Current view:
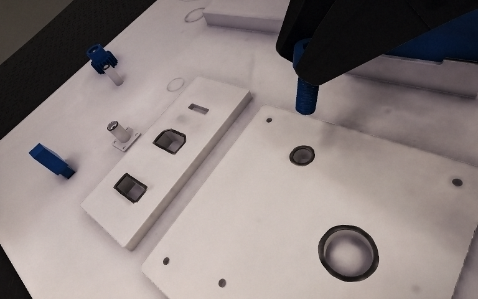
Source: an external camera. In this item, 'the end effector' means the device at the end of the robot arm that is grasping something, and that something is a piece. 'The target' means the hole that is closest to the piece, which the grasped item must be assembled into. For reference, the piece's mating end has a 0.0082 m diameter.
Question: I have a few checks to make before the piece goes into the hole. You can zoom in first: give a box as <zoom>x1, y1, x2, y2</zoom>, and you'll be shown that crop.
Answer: <zoom>260, 80, 400, 220</zoom>
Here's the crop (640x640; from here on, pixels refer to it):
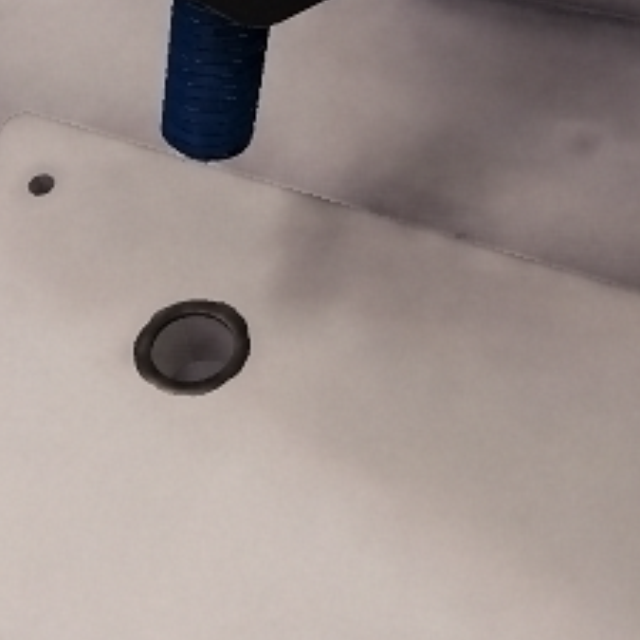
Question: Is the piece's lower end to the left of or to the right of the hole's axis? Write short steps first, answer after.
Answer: Leading end at [206, 133], hole at [191, 346]
Gap along the axis ≈ 30.2 mm
Pushed straight in, it lands at [244, 321]
Its miss has a component of 57.2 px to the right
Scale that way ≈ 9.47 px/mm
Offset = 57.2 / 9.47 = 6.0 mm
Answer: Right
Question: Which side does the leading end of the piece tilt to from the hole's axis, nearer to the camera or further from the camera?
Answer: Nearer
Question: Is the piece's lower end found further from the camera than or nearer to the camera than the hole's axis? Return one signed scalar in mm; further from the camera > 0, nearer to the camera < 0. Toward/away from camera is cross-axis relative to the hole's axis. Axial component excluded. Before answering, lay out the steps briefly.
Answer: Leading end at [206, 133], hole at [191, 346]
Gap along the axis ≈ 30.2 mm
Pushed straight in, it lands at [244, 321]
Its miss has a component of 13.3 px further from the camera
Scale that way ≈ 7.6 px/mm
Offset = 13.3 / 7.6 = 1.8 mm
Answer: 1.8
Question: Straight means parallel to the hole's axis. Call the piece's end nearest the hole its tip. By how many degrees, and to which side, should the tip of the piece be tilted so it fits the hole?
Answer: 14° to the right
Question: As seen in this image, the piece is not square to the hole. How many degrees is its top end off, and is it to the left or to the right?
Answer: 14 degrees, to the right
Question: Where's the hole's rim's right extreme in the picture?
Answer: [234, 337]
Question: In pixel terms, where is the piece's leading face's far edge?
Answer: [197, 104]
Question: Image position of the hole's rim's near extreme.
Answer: [199, 381]
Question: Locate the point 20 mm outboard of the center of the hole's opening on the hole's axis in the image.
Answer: [161, 233]
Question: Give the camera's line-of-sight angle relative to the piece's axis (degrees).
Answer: 50°
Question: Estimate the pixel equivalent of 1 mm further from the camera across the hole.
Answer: 7.6
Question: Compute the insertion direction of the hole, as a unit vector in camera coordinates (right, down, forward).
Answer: [0.31, 0.56, 0.76]
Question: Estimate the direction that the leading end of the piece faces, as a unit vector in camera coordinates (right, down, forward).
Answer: [0.08, 0.67, 0.74]
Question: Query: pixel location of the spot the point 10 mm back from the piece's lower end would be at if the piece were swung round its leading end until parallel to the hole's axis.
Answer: [190, 54]
